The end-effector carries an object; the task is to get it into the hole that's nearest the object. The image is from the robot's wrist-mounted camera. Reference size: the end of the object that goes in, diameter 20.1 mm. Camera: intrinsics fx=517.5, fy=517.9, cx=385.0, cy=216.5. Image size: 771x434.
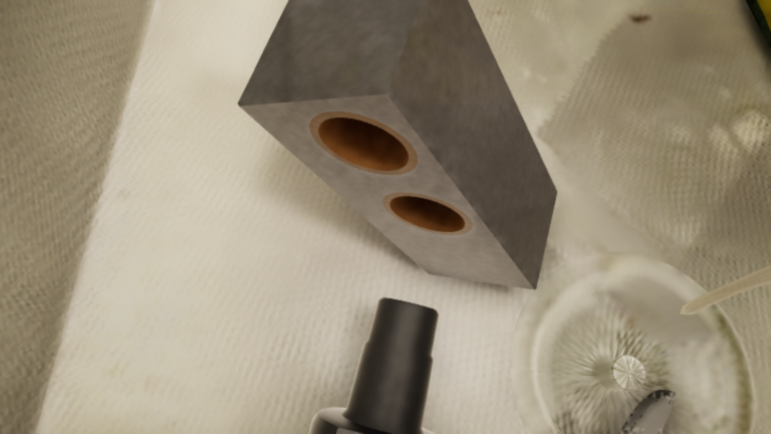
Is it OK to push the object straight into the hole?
No. Swing the object's back end 5 deg left and 8 deg to the near side, pivoting on its leading end. Shift the object 3 mm left and 8 mm to the near side. Then guide it straight in.

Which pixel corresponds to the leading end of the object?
(409, 304)

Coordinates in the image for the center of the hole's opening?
(426, 215)

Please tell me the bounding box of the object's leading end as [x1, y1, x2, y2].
[378, 296, 439, 311]

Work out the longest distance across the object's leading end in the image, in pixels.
62

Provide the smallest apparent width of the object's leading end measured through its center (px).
4

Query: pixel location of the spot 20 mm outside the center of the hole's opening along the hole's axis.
(406, 281)

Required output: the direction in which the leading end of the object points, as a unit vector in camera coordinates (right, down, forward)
[0.23, -0.95, 0.21]

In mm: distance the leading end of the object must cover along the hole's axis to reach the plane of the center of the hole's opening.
24 mm

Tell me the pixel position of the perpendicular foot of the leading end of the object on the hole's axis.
(401, 295)

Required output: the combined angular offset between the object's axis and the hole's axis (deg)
9
